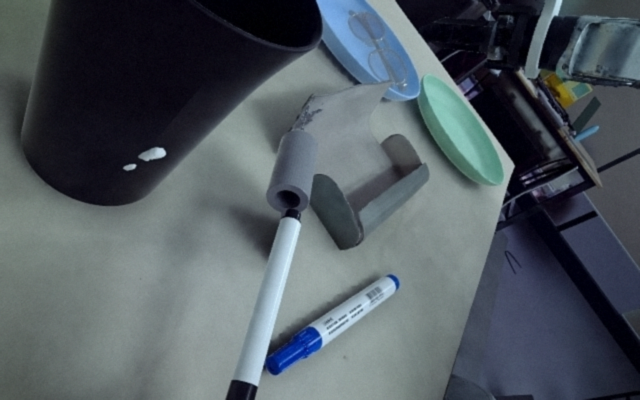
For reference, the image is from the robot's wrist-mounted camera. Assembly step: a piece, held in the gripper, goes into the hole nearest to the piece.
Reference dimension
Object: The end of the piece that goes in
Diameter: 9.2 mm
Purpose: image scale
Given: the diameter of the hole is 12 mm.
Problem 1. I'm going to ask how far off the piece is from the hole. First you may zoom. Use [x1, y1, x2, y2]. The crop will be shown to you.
[250, 170, 360, 280]
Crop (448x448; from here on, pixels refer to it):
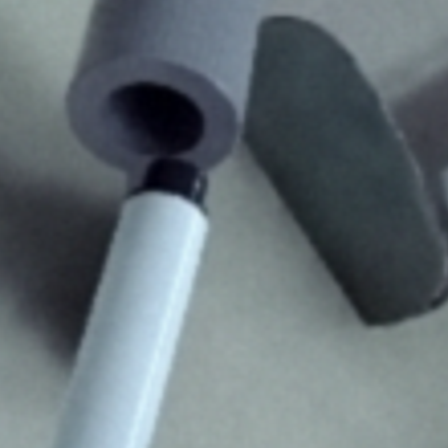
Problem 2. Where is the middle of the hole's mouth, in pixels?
[152, 120]
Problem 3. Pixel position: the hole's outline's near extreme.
[159, 84]
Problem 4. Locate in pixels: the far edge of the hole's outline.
[145, 155]
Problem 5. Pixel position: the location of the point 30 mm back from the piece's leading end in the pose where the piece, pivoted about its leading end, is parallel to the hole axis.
[132, 403]
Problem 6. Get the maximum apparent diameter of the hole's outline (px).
107 px
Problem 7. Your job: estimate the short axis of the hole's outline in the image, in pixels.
72 px
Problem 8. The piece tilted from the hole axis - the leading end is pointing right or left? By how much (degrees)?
right, 4°
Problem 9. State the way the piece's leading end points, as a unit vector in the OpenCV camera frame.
[0.20, -0.80, 0.56]
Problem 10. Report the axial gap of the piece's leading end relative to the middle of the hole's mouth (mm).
7 mm
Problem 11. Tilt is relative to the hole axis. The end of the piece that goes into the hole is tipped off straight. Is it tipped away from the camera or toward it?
toward
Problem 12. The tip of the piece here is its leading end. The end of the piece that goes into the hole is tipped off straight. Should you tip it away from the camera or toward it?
away
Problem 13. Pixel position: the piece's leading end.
[177, 174]
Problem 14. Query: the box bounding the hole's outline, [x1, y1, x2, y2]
[99, 82, 204, 157]
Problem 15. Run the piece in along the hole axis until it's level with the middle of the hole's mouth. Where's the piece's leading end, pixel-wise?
[187, 126]
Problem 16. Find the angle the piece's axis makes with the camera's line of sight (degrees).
59°
